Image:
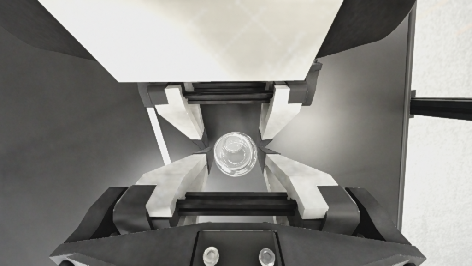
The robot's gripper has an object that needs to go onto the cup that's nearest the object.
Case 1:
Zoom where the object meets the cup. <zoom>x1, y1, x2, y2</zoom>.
<zoom>190, 110, 290, 210</zoom>
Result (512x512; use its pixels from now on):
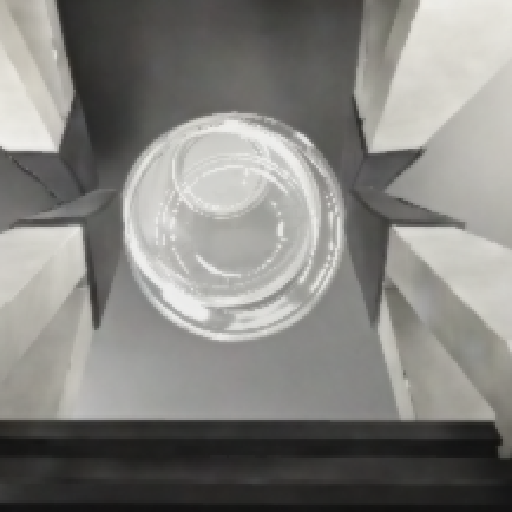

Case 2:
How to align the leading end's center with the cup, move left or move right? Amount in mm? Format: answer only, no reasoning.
3 mm left

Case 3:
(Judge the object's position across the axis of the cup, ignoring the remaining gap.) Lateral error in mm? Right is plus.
3 mm

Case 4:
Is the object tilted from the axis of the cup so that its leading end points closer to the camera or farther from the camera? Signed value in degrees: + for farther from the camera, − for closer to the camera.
13.1

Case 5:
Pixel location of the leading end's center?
(234, 226)

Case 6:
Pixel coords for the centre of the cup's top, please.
(220, 216)

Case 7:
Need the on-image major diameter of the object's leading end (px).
228

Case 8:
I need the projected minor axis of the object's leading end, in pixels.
222

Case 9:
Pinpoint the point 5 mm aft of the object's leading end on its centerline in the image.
(234, 229)

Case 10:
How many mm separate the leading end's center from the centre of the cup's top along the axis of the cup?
6 mm

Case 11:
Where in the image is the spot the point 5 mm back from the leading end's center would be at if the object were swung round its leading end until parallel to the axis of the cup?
(235, 235)

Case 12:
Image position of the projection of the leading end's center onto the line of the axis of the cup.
(220, 226)

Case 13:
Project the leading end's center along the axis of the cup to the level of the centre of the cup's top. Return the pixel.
(234, 216)

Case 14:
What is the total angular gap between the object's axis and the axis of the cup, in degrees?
13.1
